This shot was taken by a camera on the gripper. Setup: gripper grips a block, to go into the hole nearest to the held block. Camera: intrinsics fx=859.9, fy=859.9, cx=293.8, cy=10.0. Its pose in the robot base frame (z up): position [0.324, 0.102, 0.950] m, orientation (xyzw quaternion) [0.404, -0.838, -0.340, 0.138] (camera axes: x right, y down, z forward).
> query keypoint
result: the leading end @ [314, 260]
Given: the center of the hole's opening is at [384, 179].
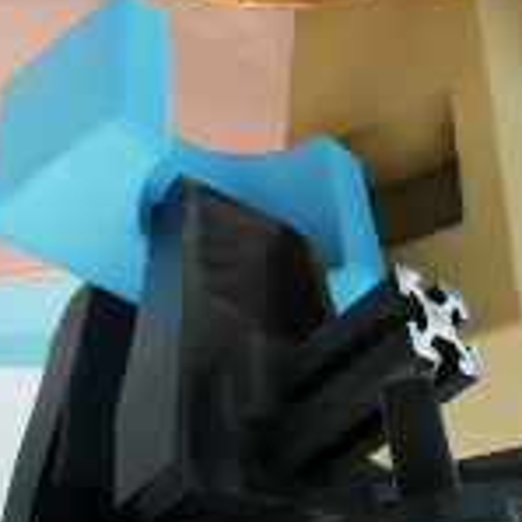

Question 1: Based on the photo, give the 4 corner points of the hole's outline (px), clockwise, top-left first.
[320, 145], [450, 86], [464, 222], [315, 277]

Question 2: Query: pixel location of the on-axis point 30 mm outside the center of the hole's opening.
[286, 98]

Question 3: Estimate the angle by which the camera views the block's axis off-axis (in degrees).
46

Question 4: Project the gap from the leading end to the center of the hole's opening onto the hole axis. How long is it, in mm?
2.3 mm

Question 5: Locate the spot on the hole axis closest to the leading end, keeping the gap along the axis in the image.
[377, 174]

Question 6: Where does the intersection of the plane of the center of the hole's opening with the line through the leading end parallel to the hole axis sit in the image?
[321, 265]

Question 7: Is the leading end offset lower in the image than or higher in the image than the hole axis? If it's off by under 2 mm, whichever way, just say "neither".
lower

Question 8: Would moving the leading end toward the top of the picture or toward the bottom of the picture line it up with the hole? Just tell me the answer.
up

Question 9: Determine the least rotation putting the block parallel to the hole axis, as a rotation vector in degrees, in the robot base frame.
[0, 4, 0]

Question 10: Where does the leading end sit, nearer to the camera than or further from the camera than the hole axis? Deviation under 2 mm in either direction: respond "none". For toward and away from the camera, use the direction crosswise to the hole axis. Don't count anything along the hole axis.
none

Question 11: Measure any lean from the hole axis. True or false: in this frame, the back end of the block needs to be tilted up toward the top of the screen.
True

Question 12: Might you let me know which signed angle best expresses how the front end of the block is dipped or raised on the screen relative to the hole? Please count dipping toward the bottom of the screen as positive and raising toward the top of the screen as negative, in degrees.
-3°

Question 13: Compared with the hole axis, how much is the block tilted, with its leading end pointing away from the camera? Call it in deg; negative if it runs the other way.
3

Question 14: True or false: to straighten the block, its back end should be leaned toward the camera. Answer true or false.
false

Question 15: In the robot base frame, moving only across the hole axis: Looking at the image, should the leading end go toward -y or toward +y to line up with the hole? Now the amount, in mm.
15.4 mm -y

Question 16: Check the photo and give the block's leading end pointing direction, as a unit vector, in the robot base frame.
[-1.00, 0.00, -0.06]

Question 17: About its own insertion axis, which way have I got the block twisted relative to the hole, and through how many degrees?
Counterclockwise, through 10 degrees.

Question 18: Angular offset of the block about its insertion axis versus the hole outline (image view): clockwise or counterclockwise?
counterclockwise
